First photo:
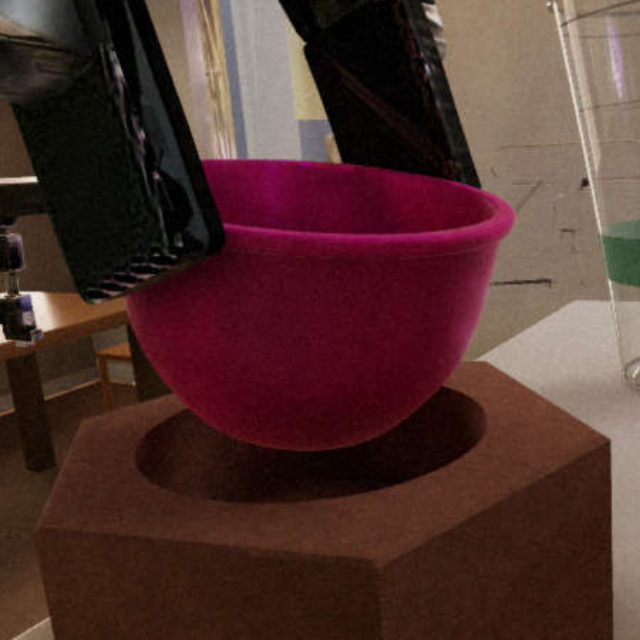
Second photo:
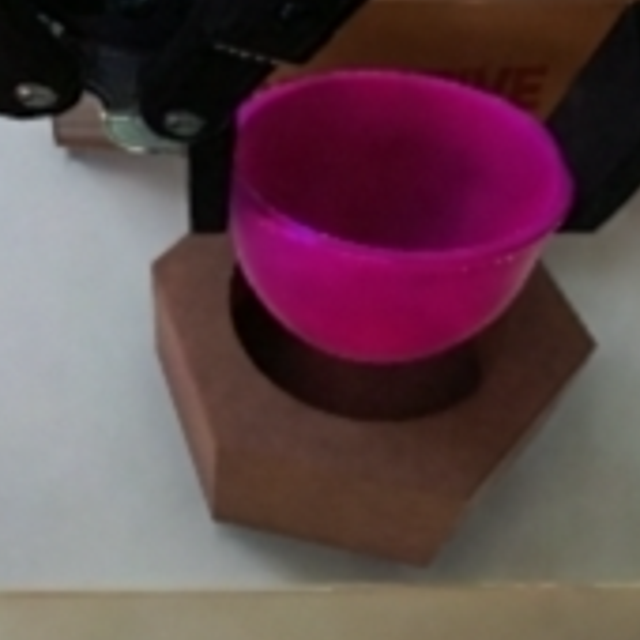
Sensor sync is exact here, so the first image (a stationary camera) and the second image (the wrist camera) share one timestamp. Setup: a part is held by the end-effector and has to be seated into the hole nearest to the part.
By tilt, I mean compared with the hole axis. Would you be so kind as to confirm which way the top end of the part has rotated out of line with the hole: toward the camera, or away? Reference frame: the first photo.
Toward
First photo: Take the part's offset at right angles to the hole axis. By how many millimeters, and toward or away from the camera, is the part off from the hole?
2.9 mm away from the camera.
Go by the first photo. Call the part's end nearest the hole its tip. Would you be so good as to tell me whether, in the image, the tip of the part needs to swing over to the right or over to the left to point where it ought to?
It needs to swing 9° over to the right.
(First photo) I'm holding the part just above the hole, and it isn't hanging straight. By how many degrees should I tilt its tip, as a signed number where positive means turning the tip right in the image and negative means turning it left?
9°
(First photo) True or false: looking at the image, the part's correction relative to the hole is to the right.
True
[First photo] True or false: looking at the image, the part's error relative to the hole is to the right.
False
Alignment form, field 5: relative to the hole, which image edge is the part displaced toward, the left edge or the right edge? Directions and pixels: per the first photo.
Left edge
